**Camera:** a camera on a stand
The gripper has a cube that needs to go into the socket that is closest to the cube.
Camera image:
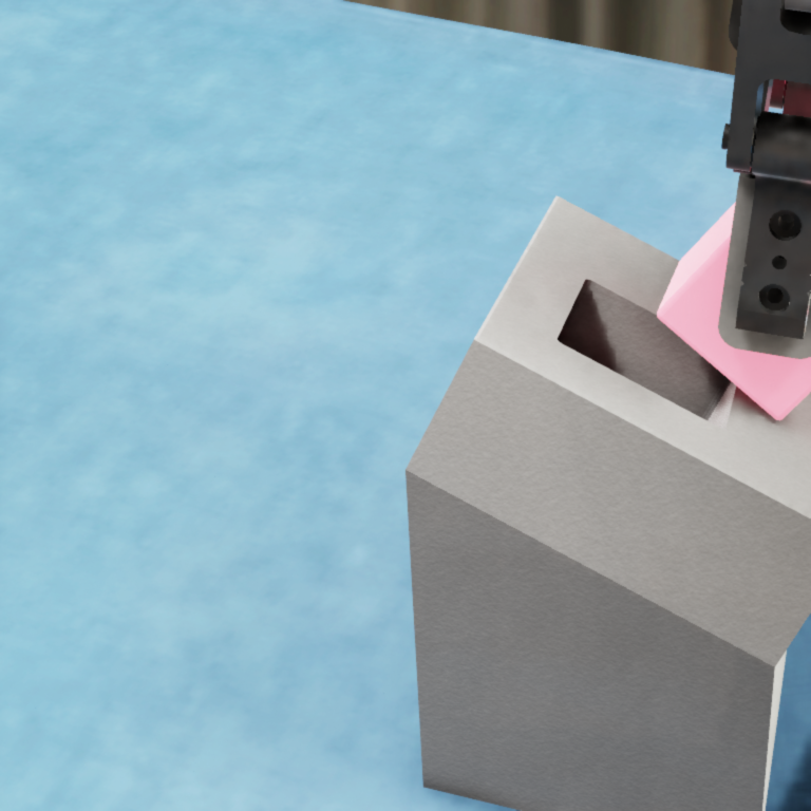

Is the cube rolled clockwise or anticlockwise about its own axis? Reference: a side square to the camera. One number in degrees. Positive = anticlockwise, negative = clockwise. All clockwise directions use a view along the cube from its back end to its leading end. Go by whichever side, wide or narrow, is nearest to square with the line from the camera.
+9.4
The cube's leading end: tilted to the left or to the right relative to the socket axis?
Left
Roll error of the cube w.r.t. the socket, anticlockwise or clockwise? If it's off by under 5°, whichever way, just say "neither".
neither
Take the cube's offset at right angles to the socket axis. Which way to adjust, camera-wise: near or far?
Near.
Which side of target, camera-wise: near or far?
Far.
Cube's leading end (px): (726, 340)
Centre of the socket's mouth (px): (653, 351)
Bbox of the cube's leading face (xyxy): [653, 262, 794, 424]
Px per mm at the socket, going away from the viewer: 1.7
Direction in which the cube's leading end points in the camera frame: [-0.60, 0.66, 0.46]
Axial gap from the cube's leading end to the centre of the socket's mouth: 4.8 mm
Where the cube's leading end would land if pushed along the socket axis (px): (716, 358)
